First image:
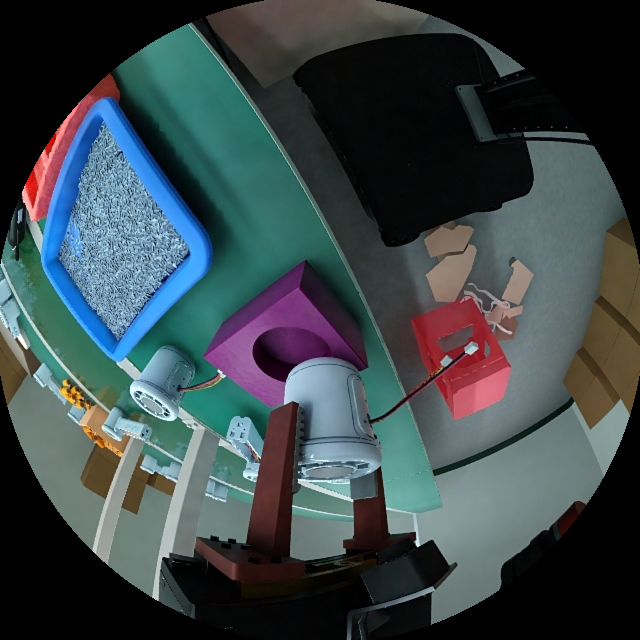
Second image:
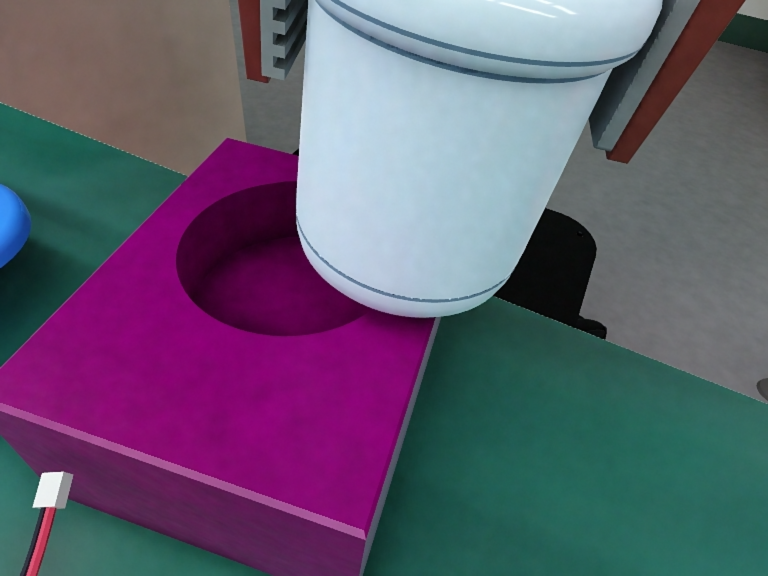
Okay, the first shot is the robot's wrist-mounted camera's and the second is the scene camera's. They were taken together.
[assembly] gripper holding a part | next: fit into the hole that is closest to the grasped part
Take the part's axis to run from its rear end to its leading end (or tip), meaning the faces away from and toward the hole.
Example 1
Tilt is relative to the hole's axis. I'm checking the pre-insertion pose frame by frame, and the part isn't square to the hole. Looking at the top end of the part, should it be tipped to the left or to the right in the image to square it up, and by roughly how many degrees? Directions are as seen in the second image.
To the left, about 5°
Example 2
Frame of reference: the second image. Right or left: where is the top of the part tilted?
right
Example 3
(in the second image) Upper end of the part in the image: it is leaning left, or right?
right
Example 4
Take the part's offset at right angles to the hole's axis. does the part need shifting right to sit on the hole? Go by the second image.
no
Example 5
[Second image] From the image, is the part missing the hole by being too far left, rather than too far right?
No
